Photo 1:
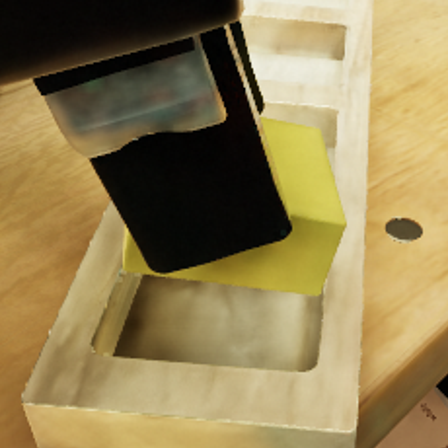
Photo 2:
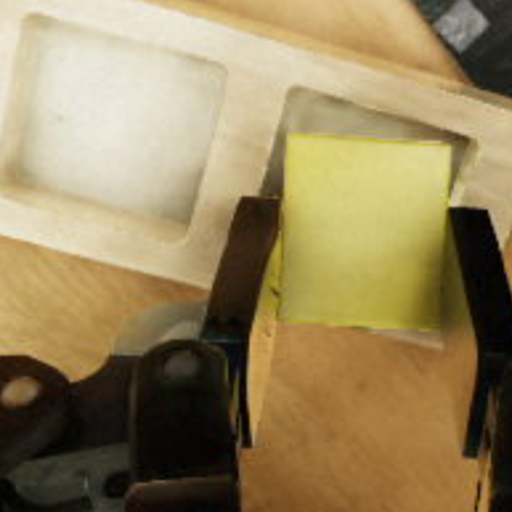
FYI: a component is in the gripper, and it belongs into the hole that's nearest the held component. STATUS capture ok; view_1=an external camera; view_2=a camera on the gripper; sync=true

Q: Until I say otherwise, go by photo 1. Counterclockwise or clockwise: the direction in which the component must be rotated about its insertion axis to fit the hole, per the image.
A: clockwise
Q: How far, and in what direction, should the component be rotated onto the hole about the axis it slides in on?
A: 13 degrees clockwise
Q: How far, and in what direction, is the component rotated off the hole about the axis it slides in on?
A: 13 degrees counterclockwise
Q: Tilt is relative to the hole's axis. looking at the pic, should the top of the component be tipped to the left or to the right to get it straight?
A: left
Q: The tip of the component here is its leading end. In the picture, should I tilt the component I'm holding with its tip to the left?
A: No
